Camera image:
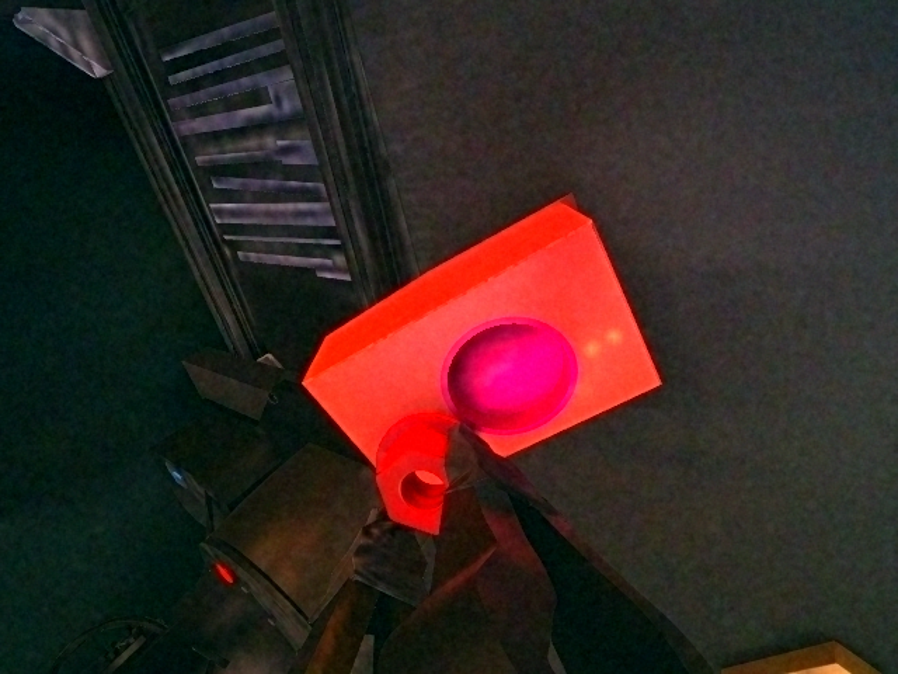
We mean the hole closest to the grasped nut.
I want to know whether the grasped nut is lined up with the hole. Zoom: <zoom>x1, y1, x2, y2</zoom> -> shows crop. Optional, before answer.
<zoom>210, 200, 670, 660</zoom>
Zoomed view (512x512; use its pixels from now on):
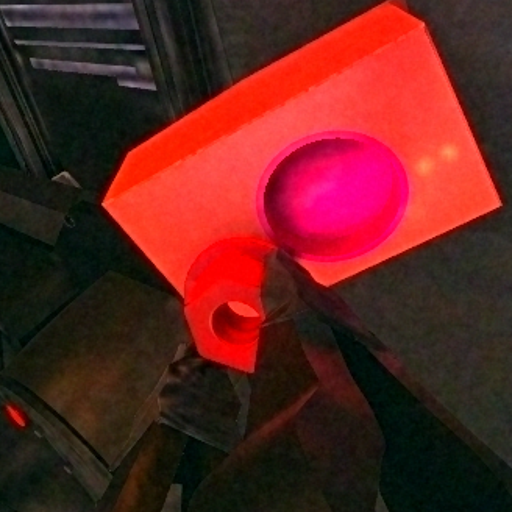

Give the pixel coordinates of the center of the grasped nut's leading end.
(247, 295)

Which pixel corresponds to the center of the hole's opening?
(332, 200)

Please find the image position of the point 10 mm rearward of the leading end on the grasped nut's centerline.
(239, 316)

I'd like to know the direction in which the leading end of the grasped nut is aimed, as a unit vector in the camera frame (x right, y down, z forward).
[0.17, -0.24, 0.95]

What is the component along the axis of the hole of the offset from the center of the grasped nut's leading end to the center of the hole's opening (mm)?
14 mm

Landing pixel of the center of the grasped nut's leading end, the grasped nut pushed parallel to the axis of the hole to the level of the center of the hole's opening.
(247, 262)

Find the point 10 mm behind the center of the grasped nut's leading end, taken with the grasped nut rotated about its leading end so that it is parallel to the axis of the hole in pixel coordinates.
(248, 323)

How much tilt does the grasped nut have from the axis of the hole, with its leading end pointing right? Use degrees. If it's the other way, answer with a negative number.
10

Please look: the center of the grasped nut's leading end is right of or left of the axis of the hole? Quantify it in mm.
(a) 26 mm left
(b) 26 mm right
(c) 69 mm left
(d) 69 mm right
a

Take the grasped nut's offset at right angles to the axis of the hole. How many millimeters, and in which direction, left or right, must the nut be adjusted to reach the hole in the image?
26 mm, right

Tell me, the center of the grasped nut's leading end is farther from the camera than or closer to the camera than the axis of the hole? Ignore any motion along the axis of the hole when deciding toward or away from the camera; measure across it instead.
Farther

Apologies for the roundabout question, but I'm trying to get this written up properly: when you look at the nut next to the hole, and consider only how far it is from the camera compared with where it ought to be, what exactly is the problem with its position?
It's too far from the camera

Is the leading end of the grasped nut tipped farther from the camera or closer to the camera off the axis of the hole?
Farther

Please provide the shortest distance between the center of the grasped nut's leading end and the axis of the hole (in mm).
32 mm
